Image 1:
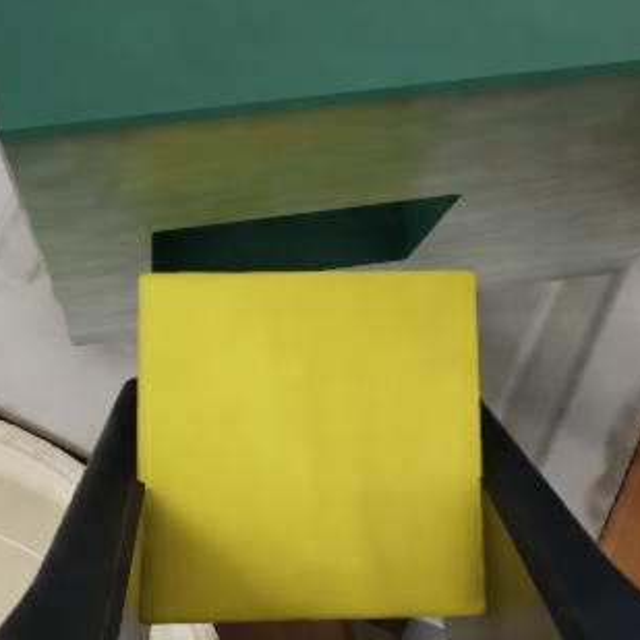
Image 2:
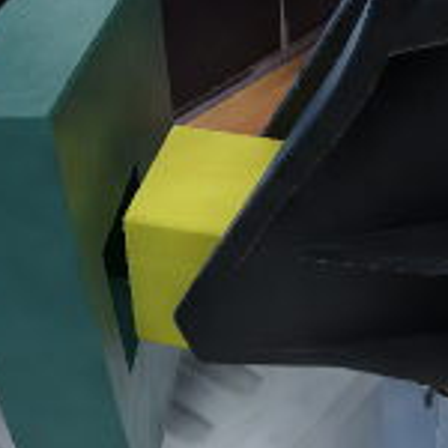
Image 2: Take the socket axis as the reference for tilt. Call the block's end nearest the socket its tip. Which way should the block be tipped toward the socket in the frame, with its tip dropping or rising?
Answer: dropping

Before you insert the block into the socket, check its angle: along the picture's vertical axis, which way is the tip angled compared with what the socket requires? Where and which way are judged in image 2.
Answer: Up

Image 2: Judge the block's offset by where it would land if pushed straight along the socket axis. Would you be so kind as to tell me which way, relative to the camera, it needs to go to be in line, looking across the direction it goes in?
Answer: Away from the camera

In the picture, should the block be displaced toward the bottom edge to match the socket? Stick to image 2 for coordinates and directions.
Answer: Yes

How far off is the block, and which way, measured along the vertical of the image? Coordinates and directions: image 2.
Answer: 7.0 mm toward the top

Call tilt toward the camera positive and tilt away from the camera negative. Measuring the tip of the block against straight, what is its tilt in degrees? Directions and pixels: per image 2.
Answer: -3°

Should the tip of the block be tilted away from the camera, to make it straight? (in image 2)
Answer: No

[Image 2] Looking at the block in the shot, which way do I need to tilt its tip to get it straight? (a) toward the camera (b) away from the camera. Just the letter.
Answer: a
